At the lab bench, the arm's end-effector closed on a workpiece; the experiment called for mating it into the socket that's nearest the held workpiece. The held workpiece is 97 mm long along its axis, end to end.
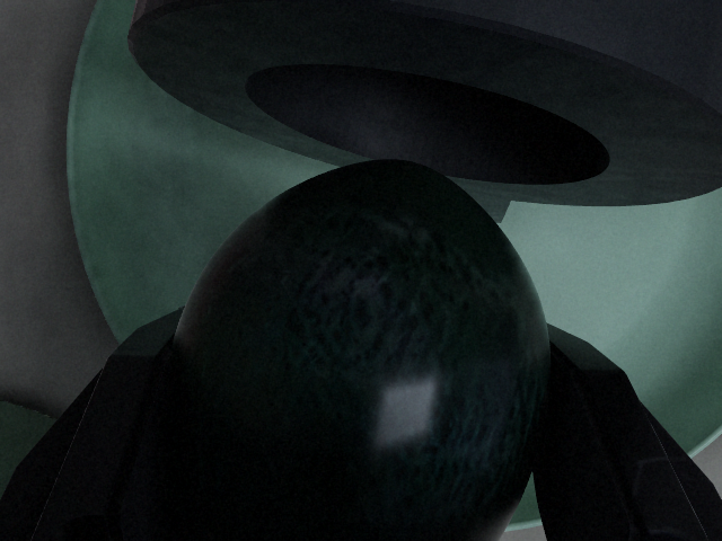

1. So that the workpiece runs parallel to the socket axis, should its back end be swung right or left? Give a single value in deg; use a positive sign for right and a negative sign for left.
2
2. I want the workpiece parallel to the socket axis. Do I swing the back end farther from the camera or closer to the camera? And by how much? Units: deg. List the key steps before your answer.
If it were straight, the workpiece would be seen about 78° from end-on
It's seen about 89° from end-on
Its back end leans 89 - 78 = 11° farther from the camera, so its leading end points closer to the camera
=> closer, 11°
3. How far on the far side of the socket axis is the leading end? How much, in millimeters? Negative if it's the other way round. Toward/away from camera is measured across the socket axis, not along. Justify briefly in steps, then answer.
Leading end at (413, 161), socket at (423, 135)
Gap along the axis ≈ 6.5 mm
Pushed straight in, it lands at (422, 119)
Its miss has a component of 15.3 px closer to the camera
Scale that way ≈ 1.67 px/mm
Offset = 15.3 / 1.67 = 9.2 mm
=> -9.2
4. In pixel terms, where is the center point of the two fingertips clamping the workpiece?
(353, 339)
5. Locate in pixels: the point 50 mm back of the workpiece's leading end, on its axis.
(335, 471)
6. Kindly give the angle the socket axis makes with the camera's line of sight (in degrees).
76°
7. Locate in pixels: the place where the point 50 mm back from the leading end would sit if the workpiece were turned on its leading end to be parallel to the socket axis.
(340, 495)
